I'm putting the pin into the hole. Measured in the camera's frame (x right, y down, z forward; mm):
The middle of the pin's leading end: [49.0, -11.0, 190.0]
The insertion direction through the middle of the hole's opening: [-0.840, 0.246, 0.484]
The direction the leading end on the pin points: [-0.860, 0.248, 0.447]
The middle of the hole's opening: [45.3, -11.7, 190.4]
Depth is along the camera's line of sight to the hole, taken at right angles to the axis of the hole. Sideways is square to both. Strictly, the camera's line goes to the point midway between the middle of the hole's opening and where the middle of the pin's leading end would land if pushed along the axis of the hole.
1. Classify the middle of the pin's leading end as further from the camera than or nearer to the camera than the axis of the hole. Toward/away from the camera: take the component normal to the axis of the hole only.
Further
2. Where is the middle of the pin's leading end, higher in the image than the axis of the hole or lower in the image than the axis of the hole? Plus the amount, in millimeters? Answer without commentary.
Lower, 1.7 mm
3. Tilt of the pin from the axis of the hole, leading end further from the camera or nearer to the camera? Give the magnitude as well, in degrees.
Nearer, 2 degrees
